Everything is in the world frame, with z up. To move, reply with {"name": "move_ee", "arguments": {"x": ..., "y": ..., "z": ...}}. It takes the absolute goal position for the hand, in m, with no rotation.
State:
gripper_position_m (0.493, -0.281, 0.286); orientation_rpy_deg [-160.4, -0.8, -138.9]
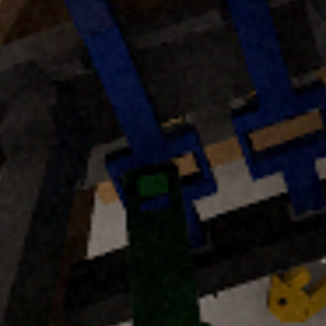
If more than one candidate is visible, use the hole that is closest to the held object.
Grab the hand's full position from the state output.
(0.493, -0.281, 0.286)
